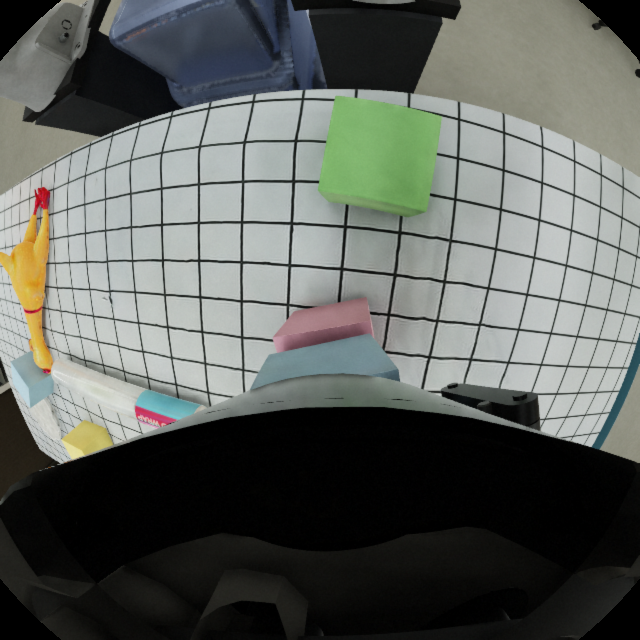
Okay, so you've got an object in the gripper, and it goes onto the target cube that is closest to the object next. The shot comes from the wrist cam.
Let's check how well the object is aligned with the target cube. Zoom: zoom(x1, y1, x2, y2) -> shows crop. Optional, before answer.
zoom(230, 300, 420, 490)
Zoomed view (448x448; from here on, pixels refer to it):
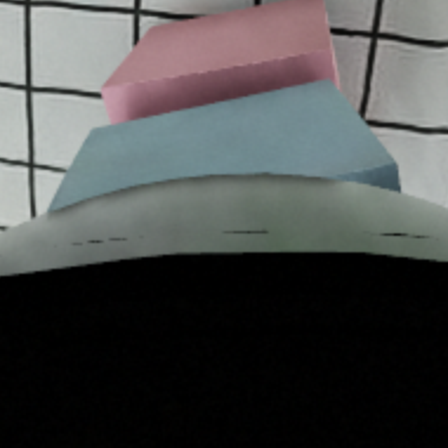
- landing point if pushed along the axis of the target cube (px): x=237, y=193
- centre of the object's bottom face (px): x=233, y=214
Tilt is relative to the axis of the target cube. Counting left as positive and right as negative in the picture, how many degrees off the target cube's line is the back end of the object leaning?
-7°
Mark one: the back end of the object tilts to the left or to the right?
right
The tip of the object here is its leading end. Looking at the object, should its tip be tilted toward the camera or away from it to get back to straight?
toward
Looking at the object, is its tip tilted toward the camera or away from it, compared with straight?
away
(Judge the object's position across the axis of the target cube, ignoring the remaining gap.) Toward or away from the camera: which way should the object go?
Toward the camera
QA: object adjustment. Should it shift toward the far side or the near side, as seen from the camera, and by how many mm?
Near side, 7.2 mm
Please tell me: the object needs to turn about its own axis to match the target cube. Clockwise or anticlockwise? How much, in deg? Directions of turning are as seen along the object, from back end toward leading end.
0°
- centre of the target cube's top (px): x=236, y=173
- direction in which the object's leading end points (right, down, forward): [-0.01, -0.18, 0.98]
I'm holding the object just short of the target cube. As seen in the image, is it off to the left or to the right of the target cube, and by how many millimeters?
To the right, 1.6 mm
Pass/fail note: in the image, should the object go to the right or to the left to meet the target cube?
To the left
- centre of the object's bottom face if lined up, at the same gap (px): x=232, y=193
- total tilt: 11°
